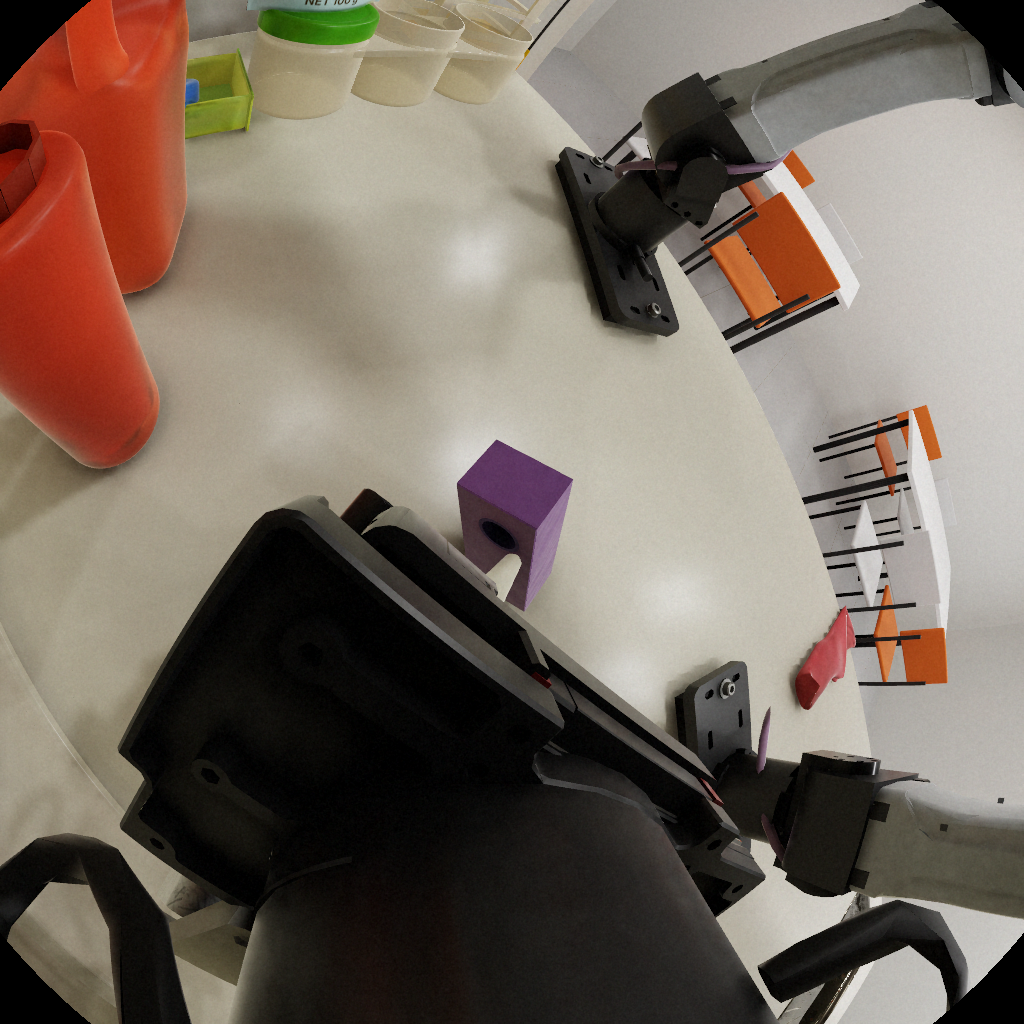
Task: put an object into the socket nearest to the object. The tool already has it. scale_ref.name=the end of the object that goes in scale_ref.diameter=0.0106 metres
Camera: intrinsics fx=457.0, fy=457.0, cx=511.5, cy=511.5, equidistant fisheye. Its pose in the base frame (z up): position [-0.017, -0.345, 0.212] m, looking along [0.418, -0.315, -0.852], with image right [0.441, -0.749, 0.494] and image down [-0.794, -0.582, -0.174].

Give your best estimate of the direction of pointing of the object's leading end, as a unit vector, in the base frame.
[0.94, -0.23, -0.26]
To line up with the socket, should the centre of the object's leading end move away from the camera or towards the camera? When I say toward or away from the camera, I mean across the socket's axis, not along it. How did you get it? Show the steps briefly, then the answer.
Leading end at [515, 557], socket at [498, 535]
Gap along the axis ≈ 4.3 mm
Pushed straight in, it lands at [522, 548]
Its miss has a component of 3.9 px towards the camera
Scale that way ≈ 1.1 px/mm
Offset = 3.9 / 1.1 = 3.5 mm
Final answer: away
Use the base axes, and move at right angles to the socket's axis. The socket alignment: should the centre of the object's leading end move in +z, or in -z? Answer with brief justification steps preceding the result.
Move right ≈ -10.0 mm, along [-0.14, -0.94, 0.32]
Move away from the camera ≈ 3.5 mm, along [-0.05, -0.32, -0.95]
z: -10.0 × 0.32 + 3.5 × -0.95 = -6.5 mm
Final answer: -z
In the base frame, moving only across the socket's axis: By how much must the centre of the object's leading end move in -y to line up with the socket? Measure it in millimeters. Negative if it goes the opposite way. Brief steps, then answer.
Move right ≈ -10.0 mm, along [-0.14, -0.94, 0.32]
Move away from the camera ≈ 3.5 mm, along [-0.05, -0.32, -0.95]
y: -10.0 × -0.94 + 3.5 × -0.32 = 8.3 mm
Final answer: -8.3
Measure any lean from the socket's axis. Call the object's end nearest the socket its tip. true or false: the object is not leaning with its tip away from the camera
false
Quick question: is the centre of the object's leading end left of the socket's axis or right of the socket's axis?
right
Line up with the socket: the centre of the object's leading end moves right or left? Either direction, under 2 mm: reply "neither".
left
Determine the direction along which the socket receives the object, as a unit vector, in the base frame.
[0.99, -0.15, 0.00]
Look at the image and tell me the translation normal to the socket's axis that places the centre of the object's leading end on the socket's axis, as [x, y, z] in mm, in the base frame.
[1.2, 8.3, -6.5]
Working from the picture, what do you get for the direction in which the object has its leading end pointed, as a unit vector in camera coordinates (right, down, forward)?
[0.45, -0.56, 0.69]
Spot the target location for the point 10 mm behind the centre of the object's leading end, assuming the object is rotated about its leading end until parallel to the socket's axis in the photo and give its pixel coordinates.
[500, 577]
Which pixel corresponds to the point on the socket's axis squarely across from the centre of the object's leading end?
[492, 543]
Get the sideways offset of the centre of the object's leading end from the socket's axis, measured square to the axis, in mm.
10.6 mm
